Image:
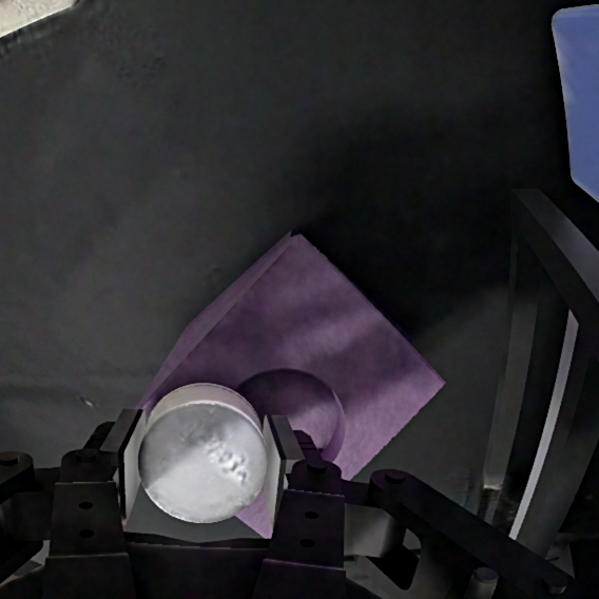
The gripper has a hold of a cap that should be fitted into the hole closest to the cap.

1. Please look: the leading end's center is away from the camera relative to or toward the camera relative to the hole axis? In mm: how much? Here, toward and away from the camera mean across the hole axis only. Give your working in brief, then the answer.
Leading end at (203, 441), hole at (281, 431)
Gap along the axis ≈ 3.6 mm
Pushed straight in, it lands at (204, 437)
Its miss has a component of 2.8 px away from the camera
Scale that way ≈ 2.67 px/mm
Offset = 2.8 / 2.67 = 1.0 mm
=> Away, 1.0 mm
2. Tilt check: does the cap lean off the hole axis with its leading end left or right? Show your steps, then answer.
Leading end at (203, 441)
20 mm back along its center line: (203, 462)
If it were straight, that would be at (199, 465)
The difference has a component of 4.4 px right
At about 3.32 px/mm, that's 4.4 / 3.32 = 1.3 mm
Its tail end leans asin(1.3 / 20) = 4° that way, so its leading end points left
=> Left
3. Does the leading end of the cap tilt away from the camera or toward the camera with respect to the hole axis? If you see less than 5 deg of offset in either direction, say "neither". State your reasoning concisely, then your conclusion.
Leading end at (203, 441)
20 mm back along its center line: (203, 462)
If it were straight, that would be at (199, 465)
The difference has a component of 3.6 px toward the camera
At about 3.0 px/mm, that's 3.6 / 3.0 = 1.2 mm
Its tail end leans asin(1.2 / 20) = 3° that way, so its leading end points away from the camera
=> neither
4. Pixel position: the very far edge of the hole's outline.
(281, 489)
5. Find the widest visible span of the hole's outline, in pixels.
130 px
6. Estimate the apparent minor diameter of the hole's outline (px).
119 px
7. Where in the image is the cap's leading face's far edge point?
(207, 495)
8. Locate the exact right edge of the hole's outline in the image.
(345, 428)
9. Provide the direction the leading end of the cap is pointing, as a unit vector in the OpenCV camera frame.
[-0.05, -0.11, 0.99]
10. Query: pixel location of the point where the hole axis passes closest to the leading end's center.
(282, 435)
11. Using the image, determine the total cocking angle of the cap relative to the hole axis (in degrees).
5 deg
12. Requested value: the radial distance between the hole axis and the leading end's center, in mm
26.9 mm
